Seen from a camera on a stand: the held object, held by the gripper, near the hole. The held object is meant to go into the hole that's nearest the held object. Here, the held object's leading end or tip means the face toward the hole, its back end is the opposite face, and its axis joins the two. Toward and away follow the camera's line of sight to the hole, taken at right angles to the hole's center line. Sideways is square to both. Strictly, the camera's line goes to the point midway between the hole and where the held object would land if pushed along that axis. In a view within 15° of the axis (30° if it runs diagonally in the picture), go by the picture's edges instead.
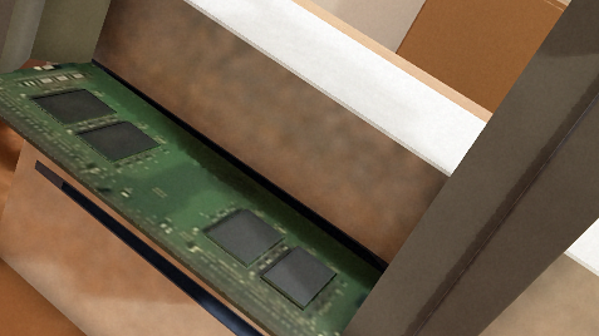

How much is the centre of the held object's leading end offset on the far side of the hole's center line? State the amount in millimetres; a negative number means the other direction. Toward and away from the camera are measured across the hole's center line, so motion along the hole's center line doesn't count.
-2

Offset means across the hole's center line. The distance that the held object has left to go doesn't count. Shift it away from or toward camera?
Away

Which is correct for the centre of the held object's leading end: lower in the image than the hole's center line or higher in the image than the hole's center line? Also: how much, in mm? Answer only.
2 mm higher

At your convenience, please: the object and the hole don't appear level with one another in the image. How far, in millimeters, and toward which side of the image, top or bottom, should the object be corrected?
Toward the bottom, 2 mm

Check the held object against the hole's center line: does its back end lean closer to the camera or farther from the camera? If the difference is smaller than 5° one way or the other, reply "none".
none
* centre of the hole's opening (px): (238, 168)
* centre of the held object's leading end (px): (227, 162)
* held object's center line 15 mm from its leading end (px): (176, 184)
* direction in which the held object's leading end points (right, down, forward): [0.43, -0.23, 0.87]
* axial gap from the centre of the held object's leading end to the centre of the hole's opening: 5 mm
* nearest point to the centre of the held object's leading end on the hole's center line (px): (224, 174)
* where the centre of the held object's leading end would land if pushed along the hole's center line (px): (240, 156)
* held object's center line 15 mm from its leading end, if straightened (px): (176, 184)
